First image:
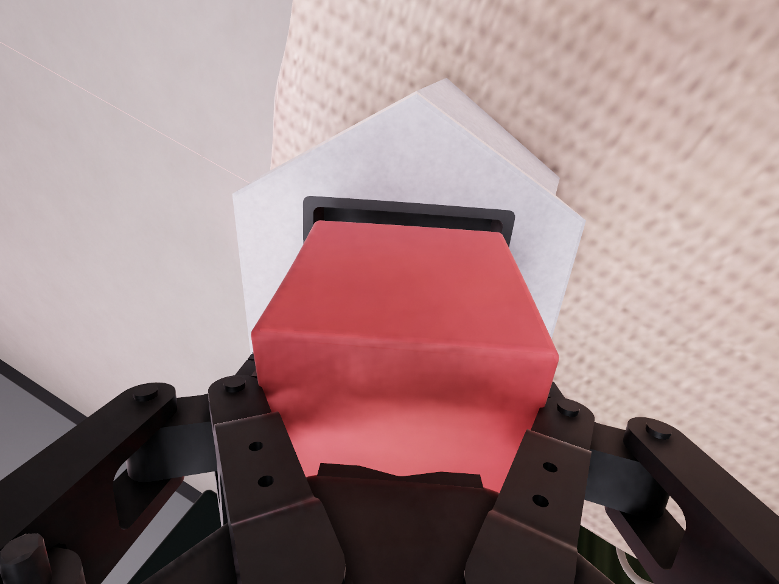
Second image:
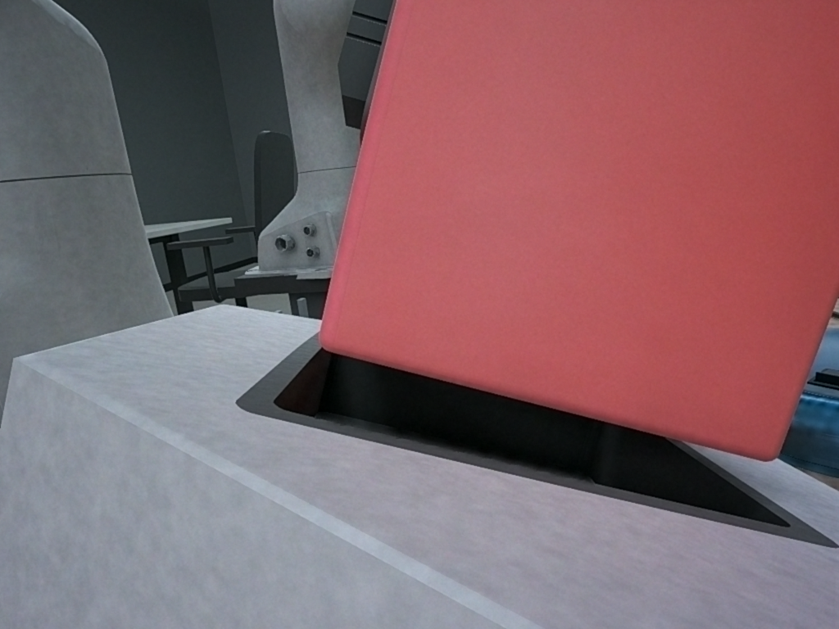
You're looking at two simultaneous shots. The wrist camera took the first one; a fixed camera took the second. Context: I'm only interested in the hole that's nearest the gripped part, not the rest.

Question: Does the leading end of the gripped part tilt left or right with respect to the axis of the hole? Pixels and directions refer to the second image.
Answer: left

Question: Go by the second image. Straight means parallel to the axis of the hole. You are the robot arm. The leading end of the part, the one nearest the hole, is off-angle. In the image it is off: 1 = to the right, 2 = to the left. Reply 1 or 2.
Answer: 2

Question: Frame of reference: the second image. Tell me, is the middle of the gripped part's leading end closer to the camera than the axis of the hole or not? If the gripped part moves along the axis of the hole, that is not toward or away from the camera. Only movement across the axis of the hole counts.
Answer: no

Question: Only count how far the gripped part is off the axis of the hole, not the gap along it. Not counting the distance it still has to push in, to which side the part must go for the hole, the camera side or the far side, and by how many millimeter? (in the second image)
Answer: To the camera side, 1.9 mm.

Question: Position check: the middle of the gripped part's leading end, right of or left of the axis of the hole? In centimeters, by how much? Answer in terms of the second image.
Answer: 0.03 cm right

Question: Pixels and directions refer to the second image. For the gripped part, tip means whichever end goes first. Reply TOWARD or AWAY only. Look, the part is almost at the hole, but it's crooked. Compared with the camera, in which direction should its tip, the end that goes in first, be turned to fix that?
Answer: TOWARD

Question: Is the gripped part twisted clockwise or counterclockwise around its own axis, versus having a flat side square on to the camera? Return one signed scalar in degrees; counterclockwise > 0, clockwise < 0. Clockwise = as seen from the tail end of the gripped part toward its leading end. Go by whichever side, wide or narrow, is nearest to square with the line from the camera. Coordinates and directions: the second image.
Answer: 13.3
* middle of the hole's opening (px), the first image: (400, 297)
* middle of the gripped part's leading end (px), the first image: (401, 304)
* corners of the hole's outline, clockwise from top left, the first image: (311, 205), (503, 220), (473, 374), (315, 361)
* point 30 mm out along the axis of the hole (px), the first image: (397, 335)
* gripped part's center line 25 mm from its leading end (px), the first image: (399, 341)
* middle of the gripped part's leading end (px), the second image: (509, 355)
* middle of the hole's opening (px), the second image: (495, 400)
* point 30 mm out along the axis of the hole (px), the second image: (534, 257)
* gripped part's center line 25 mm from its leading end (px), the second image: (544, 236)
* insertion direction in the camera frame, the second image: [-0.24, 0.97, 0.09]
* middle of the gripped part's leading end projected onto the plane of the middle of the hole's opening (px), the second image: (497, 399)
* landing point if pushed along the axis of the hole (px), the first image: (401, 294)

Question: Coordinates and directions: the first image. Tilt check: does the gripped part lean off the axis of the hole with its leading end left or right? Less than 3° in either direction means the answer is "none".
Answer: none

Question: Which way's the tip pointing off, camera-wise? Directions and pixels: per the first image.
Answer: Toward the camera.

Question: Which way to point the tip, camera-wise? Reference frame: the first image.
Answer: Away from the camera.
